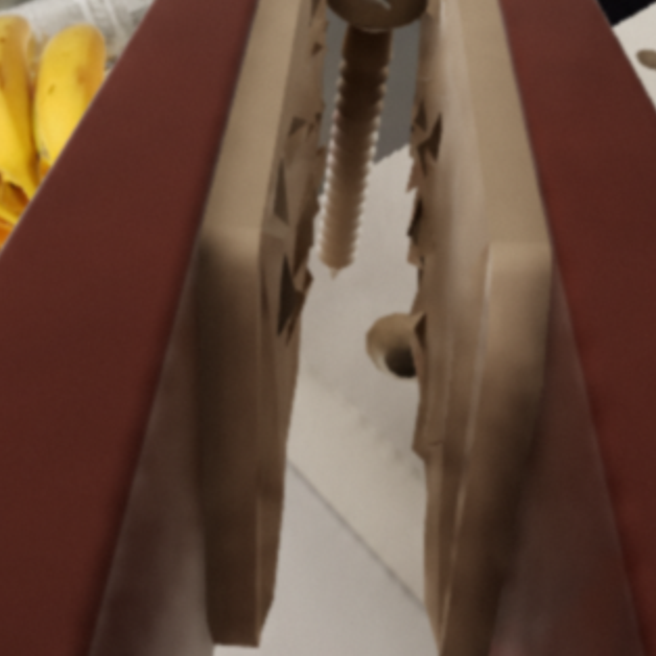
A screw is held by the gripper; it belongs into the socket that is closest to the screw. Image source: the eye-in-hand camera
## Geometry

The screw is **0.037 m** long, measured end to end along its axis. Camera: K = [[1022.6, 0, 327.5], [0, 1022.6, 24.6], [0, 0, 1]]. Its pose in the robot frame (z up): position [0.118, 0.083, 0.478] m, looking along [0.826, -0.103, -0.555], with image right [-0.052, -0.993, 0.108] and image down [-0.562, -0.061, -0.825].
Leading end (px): (332, 280)
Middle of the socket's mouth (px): (407, 346)
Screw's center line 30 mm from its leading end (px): (366, 53)
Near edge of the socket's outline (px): (403, 376)
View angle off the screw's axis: 31.4°
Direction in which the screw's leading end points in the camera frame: [-0.08, 0.71, 0.70]
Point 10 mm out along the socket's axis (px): (425, 269)
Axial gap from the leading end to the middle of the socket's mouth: 4 mm
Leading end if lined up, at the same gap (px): (414, 319)
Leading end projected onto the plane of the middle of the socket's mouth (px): (328, 307)
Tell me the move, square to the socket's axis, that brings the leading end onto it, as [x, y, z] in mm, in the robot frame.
[-4.2, -7.0, 0.0]
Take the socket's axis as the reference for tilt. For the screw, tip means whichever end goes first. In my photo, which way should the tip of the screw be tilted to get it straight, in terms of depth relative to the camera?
Toward the camera
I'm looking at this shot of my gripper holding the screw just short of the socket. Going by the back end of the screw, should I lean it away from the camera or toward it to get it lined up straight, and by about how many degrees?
Away from the camera, 11.1°
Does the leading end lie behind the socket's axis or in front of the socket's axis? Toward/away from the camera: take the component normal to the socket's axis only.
Behind
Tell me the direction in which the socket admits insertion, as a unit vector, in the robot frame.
[0.00, 0.00, -1.00]
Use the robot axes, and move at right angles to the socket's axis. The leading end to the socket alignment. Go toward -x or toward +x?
-x
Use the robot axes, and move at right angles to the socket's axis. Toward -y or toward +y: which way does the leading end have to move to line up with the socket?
-y
